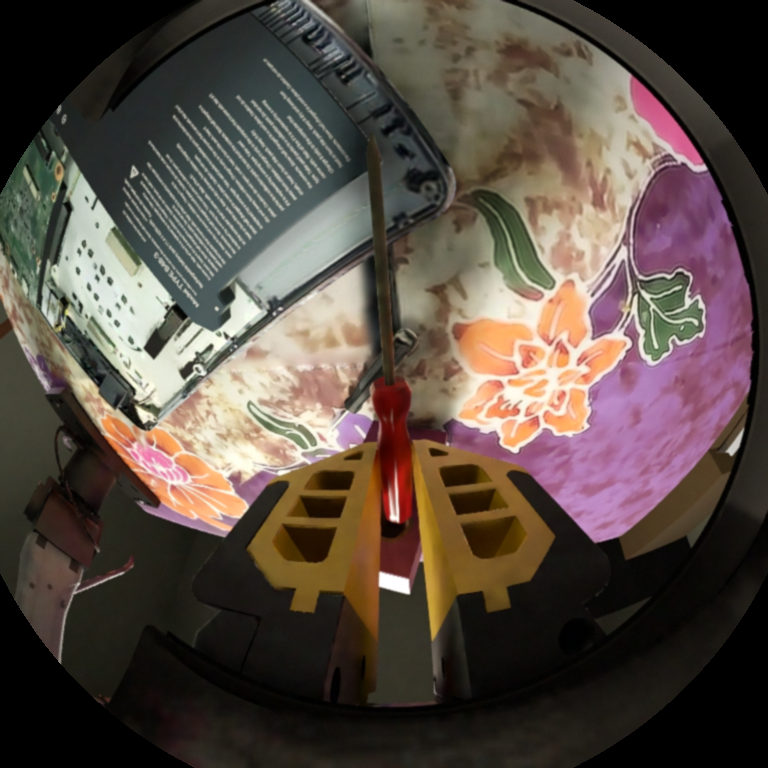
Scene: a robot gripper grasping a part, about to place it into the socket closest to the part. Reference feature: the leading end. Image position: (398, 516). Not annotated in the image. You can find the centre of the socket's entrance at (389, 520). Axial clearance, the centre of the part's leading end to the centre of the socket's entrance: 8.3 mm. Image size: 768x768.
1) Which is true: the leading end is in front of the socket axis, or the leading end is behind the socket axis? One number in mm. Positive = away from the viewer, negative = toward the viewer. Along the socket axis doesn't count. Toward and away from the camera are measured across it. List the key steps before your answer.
Leading end at (398, 516), socket at (389, 520)
Gap along the axis ≈ 8.3 mm
Pushed straight in, it lands at (399, 524)
Its miss has a component of 6.0 px toward the viewer
Scale that way ≈ 2.15 px/mm
Offset = 6.0 / 2.15 = 2.8 mm
=> -2.8
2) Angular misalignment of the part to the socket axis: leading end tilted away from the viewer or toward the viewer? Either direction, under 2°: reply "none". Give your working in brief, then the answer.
If it were straight, the part would be seen about 26° from end-on
It's seen about 35° from end-on
Its rear end leans 35 - 26 = 9° away from the viewer, so its leading end points toward the viewer
=> Toward
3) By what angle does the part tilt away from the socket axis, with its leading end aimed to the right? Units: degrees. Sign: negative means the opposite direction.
-2
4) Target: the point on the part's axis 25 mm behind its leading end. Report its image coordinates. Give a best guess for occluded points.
(395, 472)
